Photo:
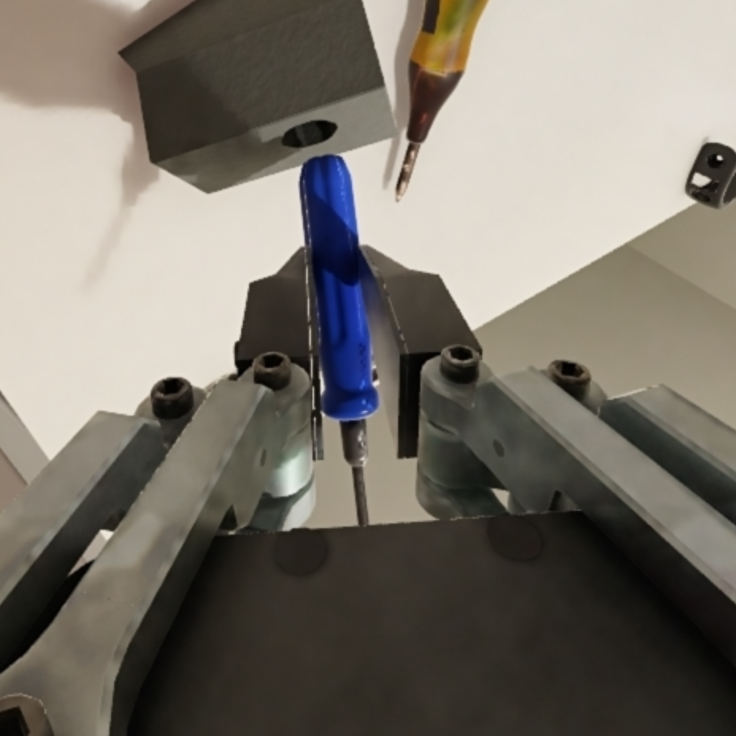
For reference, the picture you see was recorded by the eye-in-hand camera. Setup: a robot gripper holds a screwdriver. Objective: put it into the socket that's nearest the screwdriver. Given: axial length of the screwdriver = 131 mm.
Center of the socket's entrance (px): (309, 134)
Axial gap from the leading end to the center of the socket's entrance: 8.5 mm
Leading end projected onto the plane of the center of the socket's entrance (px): (315, 129)
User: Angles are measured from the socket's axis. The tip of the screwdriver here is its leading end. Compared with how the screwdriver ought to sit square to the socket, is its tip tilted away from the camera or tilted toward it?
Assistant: Toward it
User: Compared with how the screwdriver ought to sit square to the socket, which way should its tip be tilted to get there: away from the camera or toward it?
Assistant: Away from the camera
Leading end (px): (322, 158)
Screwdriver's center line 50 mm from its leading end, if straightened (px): (366, 344)
